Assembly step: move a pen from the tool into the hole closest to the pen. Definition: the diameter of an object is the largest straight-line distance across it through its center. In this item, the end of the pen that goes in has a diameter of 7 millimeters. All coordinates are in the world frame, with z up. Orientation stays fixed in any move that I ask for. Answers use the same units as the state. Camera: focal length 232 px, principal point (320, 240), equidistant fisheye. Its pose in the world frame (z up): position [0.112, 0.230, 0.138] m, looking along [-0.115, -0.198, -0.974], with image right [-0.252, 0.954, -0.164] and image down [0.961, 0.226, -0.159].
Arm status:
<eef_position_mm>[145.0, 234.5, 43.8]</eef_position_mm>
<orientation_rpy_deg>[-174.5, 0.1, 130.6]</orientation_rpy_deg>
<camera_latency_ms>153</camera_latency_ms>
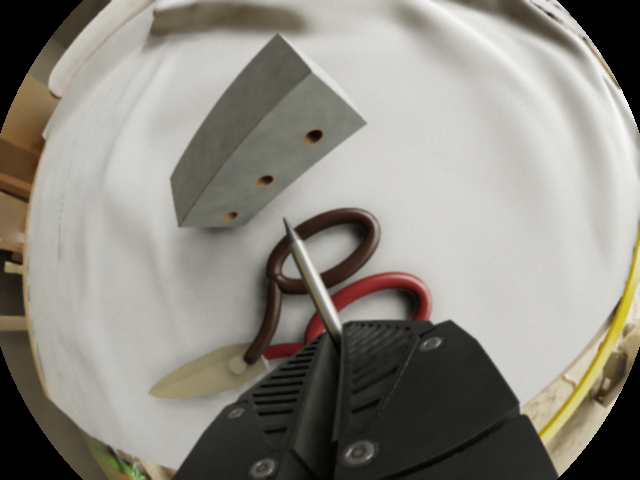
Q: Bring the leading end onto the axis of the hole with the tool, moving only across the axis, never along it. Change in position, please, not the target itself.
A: [1.2, -1.4, 0.4]
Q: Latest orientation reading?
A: [-174.5, 0.1, 130.6]
